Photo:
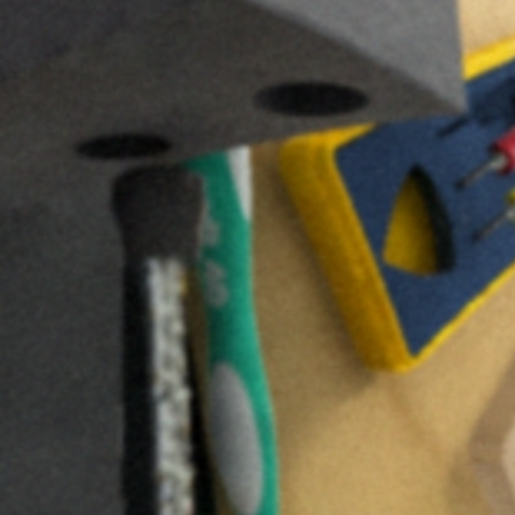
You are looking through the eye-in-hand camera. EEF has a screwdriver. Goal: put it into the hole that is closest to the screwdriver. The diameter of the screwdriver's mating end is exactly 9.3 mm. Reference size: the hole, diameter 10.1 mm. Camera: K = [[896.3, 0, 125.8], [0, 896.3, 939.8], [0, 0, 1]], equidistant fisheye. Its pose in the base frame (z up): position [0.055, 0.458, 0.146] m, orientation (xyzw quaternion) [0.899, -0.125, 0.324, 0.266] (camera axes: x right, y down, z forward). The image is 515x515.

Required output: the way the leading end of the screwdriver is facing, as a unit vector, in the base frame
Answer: [0.08, 0.99, -0.09]
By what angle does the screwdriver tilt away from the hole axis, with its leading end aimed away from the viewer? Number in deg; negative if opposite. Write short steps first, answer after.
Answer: If it were straight, the screwdriver would be seen about 75° from end-on
It's seen about 69° from end-on
Its rear end leans 75 - 69 = 6° toward the viewer, so its leading end points away from the viewer
Final answer: 6
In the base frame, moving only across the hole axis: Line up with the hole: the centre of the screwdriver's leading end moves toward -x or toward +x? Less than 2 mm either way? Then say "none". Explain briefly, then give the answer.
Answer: Move to the right ≈ -3.1 mm, along [0.74, 0.00, 0.67]
Move away from the viewer ≈ 3.1 mm, along [0.67, 0.00, -0.74]
x: -3.1 × 0.74 + 3.1 × 0.67 = -0.2 mm
Final answer: none
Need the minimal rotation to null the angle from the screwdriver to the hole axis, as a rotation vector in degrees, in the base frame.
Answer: [5, 0, 5]
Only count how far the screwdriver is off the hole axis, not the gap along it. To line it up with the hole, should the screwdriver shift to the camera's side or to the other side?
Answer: the other side
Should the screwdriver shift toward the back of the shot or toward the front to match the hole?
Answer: Toward the back
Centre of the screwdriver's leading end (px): [156, 177]
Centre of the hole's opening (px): [122, 147]
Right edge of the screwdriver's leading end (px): [203, 176]
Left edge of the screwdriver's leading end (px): [109, 179]
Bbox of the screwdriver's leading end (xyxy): [109, 161, 202, 191]
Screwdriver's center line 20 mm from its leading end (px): [166, 356]
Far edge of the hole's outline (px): [124, 159]
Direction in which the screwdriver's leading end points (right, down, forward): [-0.05, -0.89, -0.46]
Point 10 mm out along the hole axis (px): [128, 232]
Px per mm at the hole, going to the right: 9.9
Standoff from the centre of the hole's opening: 4.6 mm
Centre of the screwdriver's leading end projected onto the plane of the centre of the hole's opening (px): [153, 137]
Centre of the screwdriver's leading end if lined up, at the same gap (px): [125, 185]
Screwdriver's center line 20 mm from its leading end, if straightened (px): [166, 359]
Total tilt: 7°
